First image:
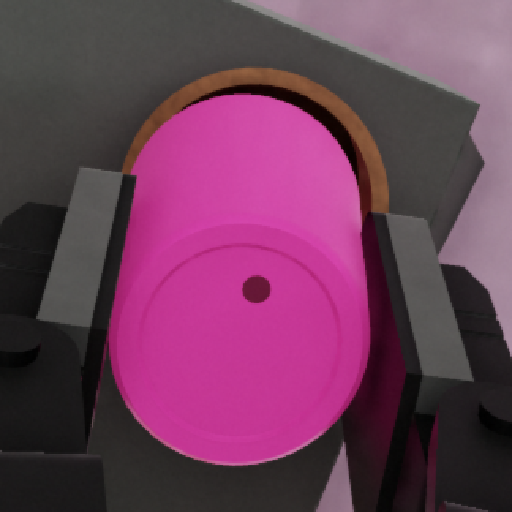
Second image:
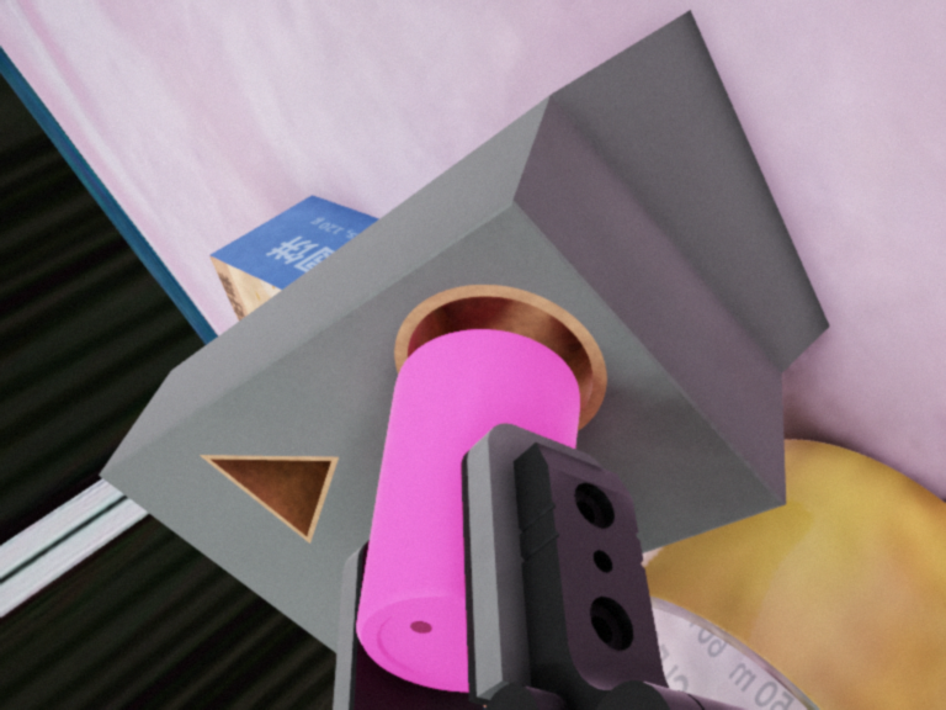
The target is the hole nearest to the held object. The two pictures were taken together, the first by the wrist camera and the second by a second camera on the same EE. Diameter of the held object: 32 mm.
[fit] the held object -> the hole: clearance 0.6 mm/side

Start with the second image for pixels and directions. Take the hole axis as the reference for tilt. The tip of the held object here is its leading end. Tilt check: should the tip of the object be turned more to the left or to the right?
right

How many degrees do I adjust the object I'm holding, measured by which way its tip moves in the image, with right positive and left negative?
8°

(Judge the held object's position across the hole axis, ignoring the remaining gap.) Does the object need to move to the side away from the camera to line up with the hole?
No

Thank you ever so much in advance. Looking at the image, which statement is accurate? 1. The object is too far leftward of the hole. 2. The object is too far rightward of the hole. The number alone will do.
1
